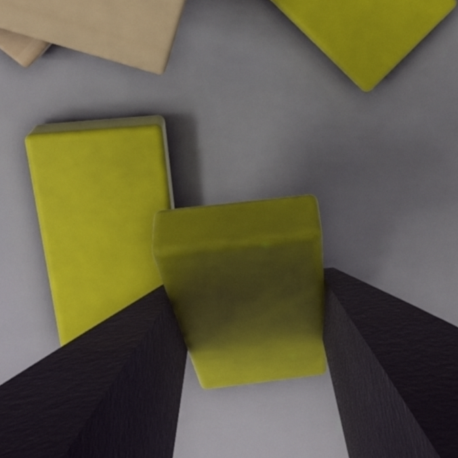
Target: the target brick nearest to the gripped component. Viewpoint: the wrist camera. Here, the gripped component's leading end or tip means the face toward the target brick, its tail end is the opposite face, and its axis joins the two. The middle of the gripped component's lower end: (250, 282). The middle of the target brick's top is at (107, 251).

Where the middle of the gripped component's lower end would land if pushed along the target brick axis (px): (247, 241)
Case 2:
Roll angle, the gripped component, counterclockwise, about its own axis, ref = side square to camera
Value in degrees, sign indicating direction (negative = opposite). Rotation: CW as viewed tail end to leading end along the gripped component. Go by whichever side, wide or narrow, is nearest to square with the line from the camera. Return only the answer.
4
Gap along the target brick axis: 13.7 mm
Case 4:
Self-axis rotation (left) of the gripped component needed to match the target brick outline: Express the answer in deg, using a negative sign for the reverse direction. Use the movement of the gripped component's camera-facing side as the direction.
-4
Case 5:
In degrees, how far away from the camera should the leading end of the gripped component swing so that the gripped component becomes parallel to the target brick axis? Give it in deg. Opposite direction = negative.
29
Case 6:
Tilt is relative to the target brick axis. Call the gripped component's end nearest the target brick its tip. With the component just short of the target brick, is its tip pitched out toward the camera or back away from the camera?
Out toward the camera
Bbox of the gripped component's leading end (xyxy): [152, 190, 322, 352]
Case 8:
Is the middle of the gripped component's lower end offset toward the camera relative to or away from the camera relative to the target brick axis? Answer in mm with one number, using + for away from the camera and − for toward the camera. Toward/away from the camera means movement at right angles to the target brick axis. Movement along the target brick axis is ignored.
-3.9
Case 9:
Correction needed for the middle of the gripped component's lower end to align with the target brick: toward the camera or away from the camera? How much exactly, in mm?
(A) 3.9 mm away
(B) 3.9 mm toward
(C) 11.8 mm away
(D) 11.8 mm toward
A
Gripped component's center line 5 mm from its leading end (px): (252, 312)
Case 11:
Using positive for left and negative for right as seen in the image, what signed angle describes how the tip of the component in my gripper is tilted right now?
4°
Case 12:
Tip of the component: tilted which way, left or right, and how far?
4° to the left
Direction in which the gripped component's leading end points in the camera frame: [-0.12, -0.72, 0.69]
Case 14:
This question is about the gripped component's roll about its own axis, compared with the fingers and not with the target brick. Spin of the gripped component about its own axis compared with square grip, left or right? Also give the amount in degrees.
Left, 2°
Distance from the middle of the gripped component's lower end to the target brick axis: 23.2 mm
